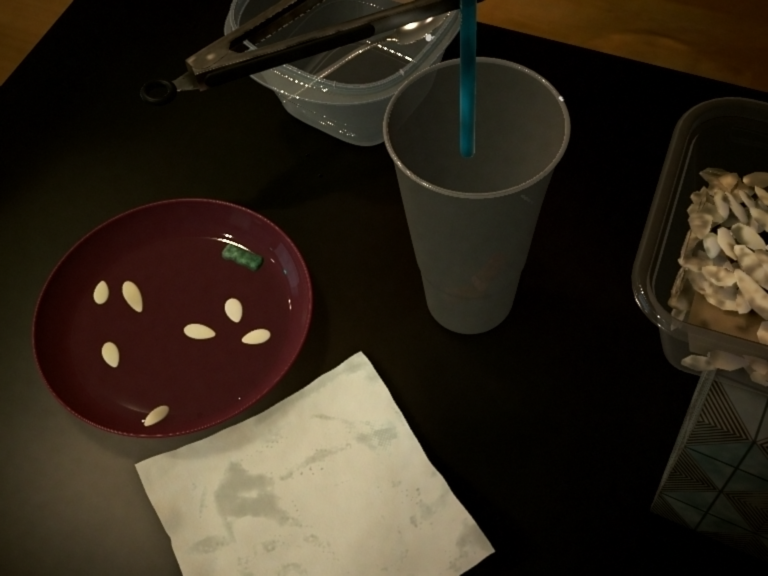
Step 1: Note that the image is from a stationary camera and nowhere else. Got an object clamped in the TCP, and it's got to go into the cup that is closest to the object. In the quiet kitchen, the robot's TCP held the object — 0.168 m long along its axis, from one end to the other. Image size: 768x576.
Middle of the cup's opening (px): (476, 123)
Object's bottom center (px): (467, 153)
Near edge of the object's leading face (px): (467, 158)
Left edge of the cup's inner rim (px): (387, 121)
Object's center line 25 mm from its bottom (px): (467, 119)
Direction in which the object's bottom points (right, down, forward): [0.07, 0.55, 0.83]
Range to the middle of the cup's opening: 52.8 cm
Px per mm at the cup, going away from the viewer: 1.4
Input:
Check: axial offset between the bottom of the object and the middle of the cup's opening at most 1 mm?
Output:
Yes
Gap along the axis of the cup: 0.4 mm
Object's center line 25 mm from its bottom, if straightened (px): (468, 120)
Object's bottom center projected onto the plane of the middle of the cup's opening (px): (467, 153)
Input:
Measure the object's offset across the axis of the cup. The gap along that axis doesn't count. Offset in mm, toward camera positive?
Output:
21.5 mm
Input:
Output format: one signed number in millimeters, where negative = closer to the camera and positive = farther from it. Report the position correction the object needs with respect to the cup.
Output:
21.5
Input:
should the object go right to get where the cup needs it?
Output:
yes
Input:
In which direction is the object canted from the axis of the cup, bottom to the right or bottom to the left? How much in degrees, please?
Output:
Right, 1°
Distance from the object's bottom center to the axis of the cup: 21.9 mm
